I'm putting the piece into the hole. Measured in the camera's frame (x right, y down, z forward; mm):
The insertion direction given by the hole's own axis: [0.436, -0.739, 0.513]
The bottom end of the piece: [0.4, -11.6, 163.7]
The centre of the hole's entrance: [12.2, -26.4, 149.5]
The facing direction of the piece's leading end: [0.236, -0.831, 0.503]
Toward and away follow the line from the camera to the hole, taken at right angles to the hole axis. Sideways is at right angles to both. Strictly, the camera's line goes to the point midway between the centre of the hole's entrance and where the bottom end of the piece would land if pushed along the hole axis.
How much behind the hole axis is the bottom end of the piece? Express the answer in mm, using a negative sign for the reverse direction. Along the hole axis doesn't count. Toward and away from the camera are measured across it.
+22

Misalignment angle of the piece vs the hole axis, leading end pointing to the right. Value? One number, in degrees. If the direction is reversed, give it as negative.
-13

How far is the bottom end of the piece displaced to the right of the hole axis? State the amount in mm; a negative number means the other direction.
-2
